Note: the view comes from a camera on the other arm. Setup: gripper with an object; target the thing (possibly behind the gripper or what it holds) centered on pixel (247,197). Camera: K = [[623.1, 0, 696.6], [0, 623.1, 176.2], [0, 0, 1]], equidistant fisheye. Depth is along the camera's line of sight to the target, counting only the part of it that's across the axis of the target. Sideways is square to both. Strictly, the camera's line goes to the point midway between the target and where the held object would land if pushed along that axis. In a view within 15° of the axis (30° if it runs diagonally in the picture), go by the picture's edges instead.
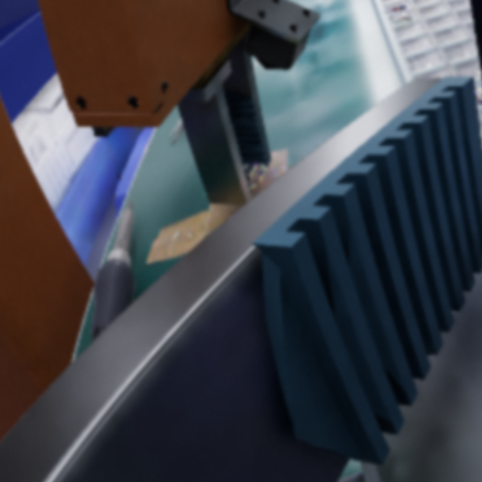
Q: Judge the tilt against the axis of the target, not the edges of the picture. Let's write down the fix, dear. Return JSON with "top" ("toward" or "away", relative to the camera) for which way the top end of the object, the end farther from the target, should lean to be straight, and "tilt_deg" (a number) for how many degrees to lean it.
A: {"top": "away", "tilt_deg": 5}

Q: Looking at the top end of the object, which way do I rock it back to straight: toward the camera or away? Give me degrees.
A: Away from the camera, 5°
